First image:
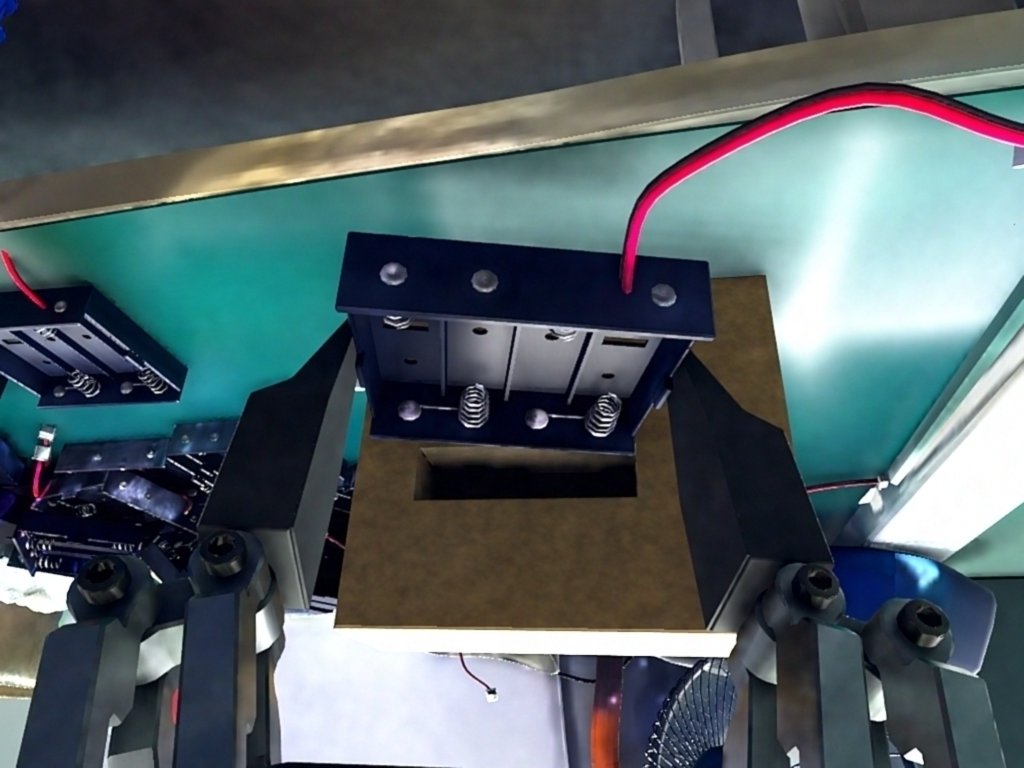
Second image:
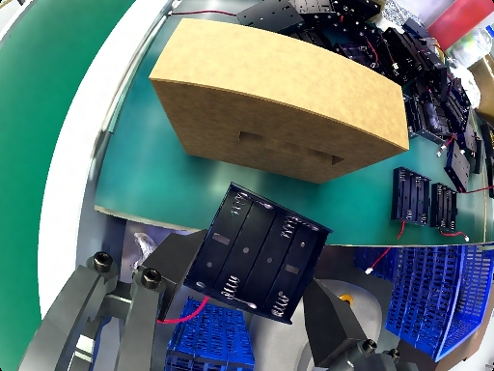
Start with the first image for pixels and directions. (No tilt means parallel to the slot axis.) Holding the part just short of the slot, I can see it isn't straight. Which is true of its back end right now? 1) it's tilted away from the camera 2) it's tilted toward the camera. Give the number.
2
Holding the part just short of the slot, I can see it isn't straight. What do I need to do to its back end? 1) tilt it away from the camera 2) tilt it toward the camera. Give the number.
1
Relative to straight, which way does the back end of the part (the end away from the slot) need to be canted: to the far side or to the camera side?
Far side
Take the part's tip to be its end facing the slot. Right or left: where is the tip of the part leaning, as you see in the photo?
left
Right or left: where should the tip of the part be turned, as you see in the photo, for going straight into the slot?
right
